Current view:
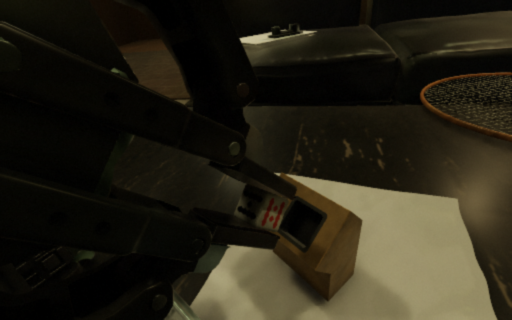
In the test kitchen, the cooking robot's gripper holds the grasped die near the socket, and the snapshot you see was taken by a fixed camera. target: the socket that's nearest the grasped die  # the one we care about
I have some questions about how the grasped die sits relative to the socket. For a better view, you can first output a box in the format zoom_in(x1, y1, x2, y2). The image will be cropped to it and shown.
zoom_in(240, 170, 380, 310)
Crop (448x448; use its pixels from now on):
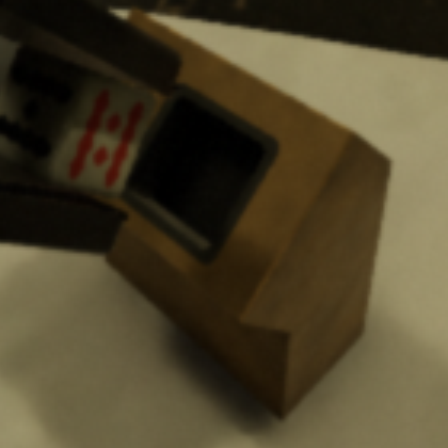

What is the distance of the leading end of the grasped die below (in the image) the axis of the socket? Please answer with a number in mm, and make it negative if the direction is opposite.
1

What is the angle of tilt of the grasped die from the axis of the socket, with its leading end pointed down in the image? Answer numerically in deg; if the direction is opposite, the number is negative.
-4

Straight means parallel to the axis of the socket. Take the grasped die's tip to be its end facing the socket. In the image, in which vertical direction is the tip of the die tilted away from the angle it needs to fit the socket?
Up

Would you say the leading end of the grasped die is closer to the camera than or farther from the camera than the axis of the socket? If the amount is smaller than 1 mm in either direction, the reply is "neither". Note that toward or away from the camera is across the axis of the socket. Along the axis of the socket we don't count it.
Farther

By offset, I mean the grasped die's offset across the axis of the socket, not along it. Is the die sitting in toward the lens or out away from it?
out

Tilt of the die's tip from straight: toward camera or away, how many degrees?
Toward, 5°

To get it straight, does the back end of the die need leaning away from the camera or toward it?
Toward the camera

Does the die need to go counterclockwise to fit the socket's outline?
No

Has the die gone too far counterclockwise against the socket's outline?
Yes
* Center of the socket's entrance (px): x=192, y=168
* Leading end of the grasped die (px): x=103, y=131
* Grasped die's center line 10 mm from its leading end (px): x=59, y=116
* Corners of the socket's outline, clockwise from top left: x=180, y=93, x=268, y=148, x=205, y=252, x=123, y=187
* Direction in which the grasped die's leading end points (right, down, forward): [0.67, 0.34, 0.66]
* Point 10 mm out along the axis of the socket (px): x=164, y=155
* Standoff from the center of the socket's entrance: 26 mm
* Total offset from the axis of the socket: 2 mm
